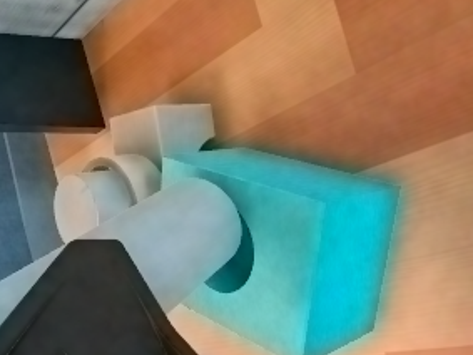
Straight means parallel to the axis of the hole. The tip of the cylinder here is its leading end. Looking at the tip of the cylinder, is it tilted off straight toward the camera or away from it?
Away
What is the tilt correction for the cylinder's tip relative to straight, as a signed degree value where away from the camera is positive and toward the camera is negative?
-12°
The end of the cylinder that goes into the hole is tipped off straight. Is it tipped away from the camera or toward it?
away
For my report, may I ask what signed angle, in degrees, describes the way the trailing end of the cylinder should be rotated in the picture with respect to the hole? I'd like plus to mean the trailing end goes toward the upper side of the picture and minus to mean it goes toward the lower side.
+15°
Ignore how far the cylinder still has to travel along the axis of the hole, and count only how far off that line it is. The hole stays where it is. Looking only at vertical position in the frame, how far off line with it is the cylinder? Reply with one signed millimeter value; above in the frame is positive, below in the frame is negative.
+8.5 mm
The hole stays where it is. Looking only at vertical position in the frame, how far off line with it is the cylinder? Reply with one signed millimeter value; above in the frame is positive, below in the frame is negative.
+8.5 mm
